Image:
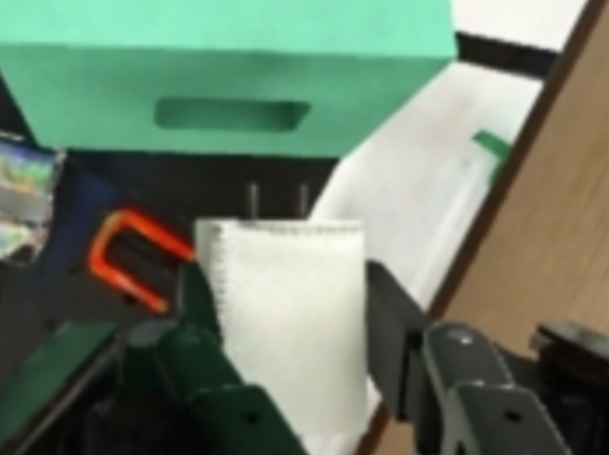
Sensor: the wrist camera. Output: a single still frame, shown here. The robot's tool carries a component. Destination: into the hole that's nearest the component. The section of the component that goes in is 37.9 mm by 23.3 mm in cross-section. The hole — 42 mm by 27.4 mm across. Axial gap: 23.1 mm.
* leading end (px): [275, 184]
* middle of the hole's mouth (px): [229, 116]
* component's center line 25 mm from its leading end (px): [277, 286]
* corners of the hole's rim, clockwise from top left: [156, 96], [315, 101], [292, 133], [154, 128]
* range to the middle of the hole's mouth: 18.5 cm
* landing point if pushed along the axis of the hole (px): [273, 98]
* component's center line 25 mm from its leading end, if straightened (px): [278, 287]
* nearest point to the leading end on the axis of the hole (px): [229, 196]
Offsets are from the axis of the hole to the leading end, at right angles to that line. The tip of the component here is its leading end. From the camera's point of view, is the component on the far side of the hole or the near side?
The near side
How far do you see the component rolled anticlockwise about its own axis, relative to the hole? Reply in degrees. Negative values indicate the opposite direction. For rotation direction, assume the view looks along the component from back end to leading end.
-7
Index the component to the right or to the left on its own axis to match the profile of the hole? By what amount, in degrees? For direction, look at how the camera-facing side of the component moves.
7° left
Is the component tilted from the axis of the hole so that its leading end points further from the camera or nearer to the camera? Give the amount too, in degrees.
11° nearer
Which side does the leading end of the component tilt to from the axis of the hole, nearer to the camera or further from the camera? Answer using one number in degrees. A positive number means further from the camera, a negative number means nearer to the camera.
-11
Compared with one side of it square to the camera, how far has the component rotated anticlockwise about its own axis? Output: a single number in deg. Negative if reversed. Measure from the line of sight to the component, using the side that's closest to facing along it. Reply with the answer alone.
-18
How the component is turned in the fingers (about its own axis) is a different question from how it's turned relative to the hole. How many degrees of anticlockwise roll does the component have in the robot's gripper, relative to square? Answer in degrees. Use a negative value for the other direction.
-6
